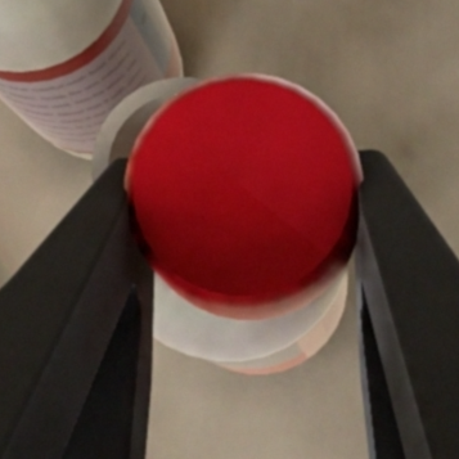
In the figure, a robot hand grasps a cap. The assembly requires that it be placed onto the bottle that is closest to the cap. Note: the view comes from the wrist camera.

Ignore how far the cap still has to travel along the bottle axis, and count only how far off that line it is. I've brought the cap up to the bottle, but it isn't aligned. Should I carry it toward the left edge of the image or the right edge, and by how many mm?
The left edge, 8.4 mm
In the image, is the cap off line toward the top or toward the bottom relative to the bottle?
Toward the bottom
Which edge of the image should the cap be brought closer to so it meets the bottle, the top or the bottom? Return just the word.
top
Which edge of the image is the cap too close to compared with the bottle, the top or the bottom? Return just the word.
bottom
